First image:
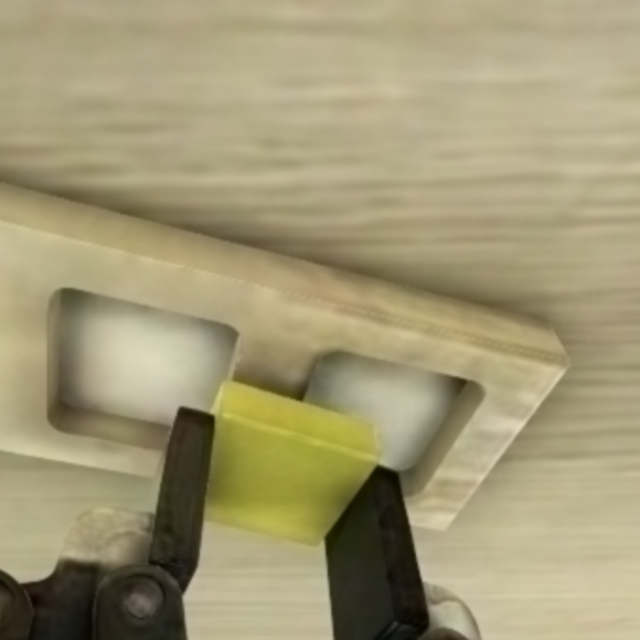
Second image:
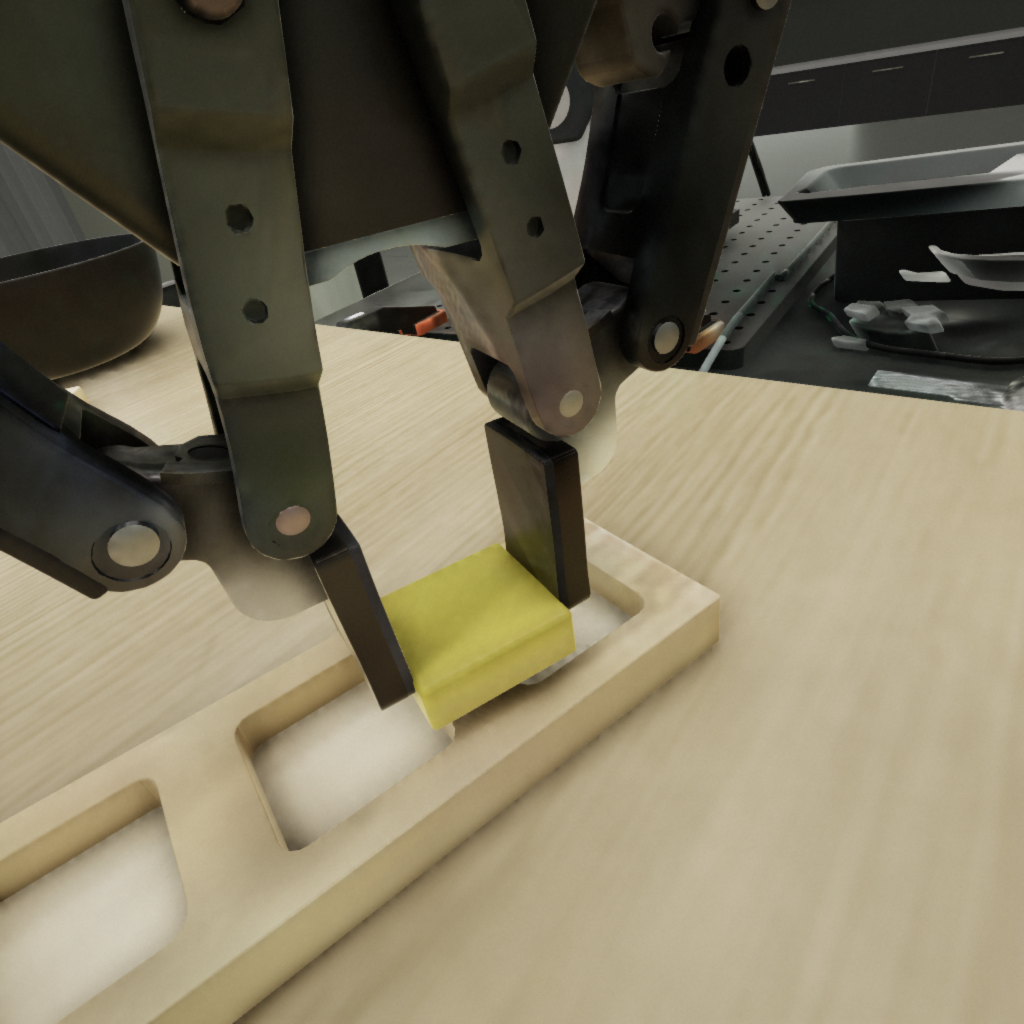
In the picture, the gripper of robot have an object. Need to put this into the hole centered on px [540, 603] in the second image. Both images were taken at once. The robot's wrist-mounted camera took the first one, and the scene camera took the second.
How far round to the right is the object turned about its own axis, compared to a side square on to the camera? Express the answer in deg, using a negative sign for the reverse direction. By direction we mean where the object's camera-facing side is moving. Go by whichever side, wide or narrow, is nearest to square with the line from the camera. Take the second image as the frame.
16.8
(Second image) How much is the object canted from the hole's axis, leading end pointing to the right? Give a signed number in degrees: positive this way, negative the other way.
-0.1
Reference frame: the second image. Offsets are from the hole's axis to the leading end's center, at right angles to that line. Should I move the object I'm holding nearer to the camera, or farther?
I should move it farther.
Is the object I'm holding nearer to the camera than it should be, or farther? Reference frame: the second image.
It's nearer than it should be.
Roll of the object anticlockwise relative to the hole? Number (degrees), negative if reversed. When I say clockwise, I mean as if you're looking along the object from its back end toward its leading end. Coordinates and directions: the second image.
-5.8
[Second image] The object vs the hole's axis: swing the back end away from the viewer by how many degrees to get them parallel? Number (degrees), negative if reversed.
0.0
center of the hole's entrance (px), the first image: (375, 432)
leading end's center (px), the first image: (274, 451)
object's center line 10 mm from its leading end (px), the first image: (275, 486)
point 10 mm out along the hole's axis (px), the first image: (381, 465)
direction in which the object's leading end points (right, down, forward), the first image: [0.01, -0.72, 0.70]
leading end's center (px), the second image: (474, 645)
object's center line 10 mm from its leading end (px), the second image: (465, 610)
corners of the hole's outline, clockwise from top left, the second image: (436, 603), (551, 536), (652, 602), (526, 691)
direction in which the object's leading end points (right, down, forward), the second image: [0.15, 0.82, 0.55]
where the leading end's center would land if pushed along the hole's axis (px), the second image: (479, 665)
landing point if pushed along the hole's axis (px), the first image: (274, 432)
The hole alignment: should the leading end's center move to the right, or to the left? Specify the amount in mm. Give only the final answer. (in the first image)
right, 21.5 mm
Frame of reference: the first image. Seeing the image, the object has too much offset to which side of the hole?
The left
